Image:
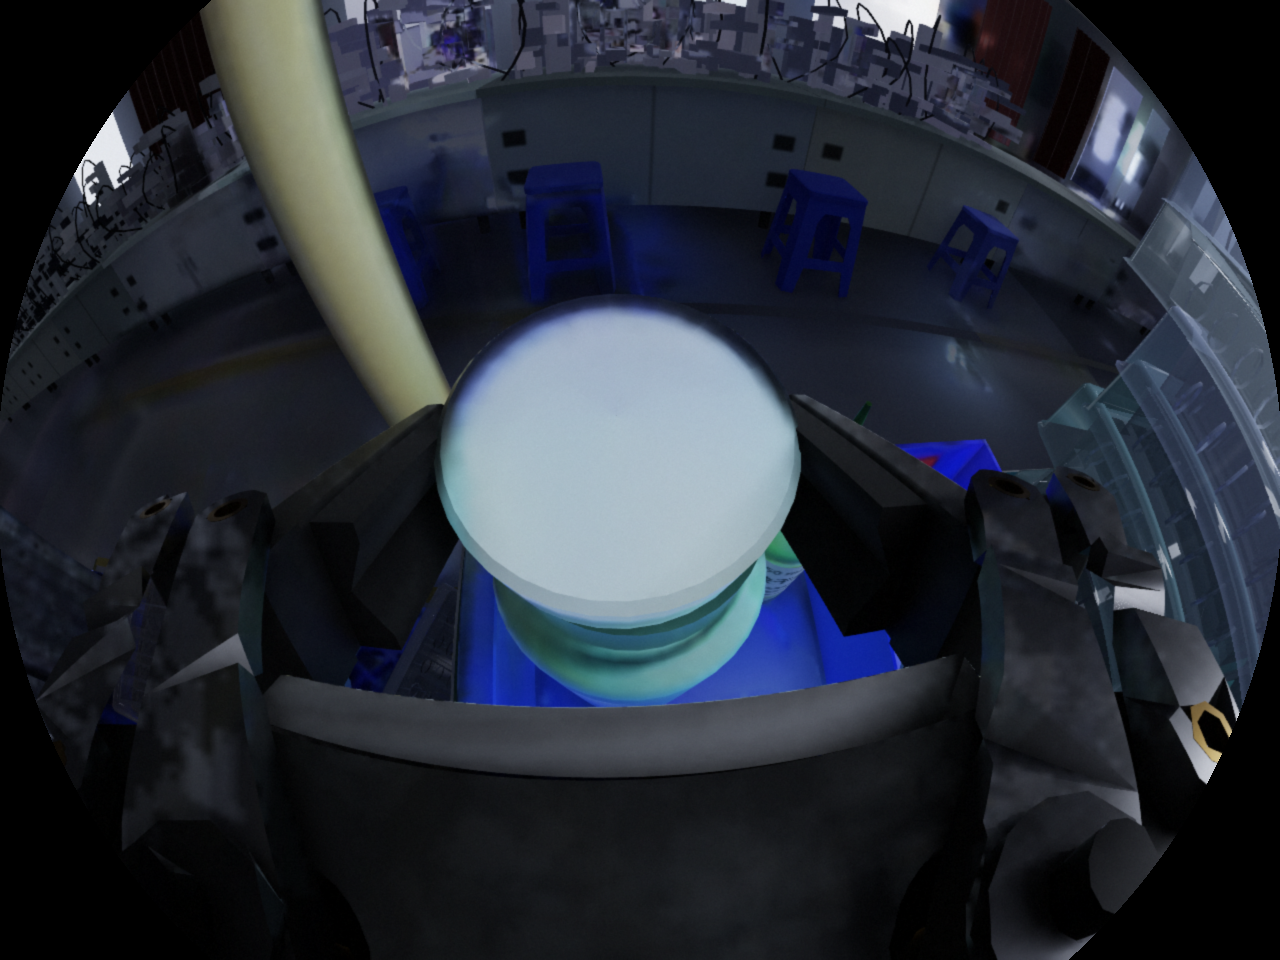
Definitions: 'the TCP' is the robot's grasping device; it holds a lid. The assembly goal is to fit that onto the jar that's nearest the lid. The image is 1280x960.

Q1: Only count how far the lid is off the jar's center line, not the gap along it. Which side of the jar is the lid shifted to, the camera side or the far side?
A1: The far side, 4 mm.
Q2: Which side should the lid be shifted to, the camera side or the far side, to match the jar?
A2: The camera side, 4 mm.
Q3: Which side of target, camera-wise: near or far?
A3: Far.
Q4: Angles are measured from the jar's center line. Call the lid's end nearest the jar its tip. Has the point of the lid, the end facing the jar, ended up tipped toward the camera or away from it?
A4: Away from it
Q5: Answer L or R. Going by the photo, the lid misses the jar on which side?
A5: L
